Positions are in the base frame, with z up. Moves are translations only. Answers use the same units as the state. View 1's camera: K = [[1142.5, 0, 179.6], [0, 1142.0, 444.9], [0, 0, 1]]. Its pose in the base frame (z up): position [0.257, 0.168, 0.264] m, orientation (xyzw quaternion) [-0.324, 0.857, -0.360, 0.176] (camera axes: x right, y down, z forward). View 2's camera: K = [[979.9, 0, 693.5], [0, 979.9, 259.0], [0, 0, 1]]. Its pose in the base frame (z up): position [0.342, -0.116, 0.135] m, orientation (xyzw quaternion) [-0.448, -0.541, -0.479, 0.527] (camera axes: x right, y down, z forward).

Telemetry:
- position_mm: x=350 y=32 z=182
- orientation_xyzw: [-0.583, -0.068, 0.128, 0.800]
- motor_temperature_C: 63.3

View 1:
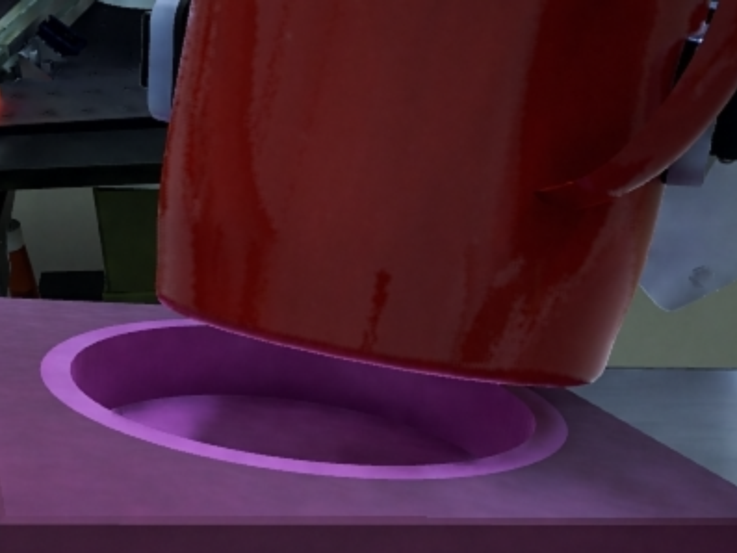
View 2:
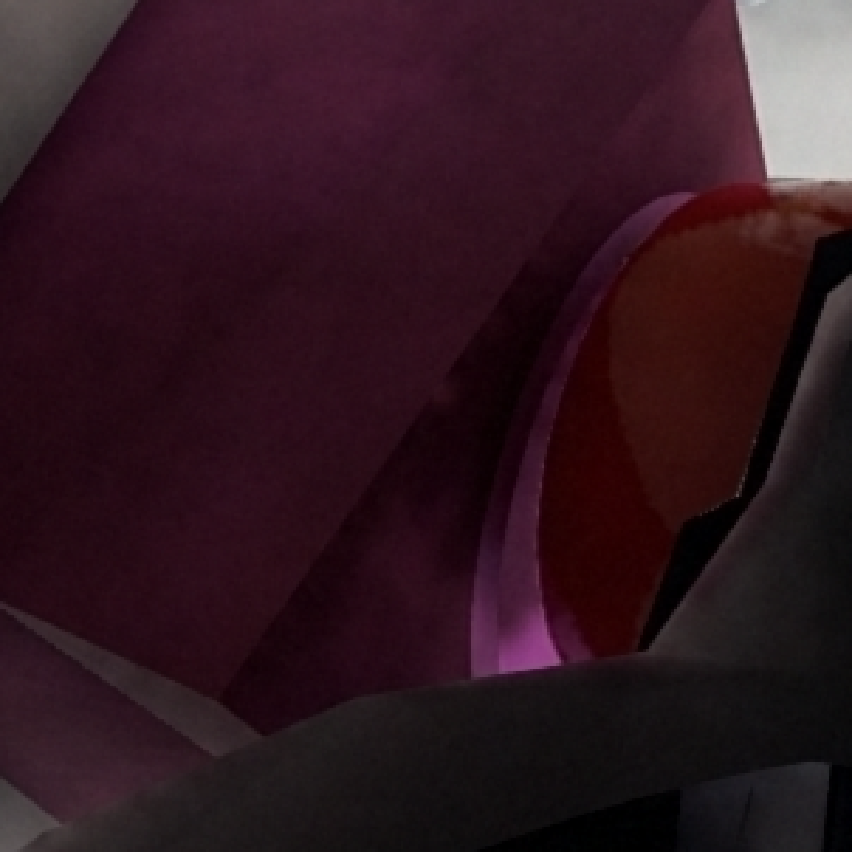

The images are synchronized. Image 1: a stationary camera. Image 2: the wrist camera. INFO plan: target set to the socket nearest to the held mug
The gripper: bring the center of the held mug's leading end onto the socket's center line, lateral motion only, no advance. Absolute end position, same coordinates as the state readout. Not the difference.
x=359 y=38 z=183
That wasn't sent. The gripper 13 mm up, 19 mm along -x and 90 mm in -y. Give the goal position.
x=331 y=-58 z=195
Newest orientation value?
[-0.583, -0.068, 0.128, 0.800]
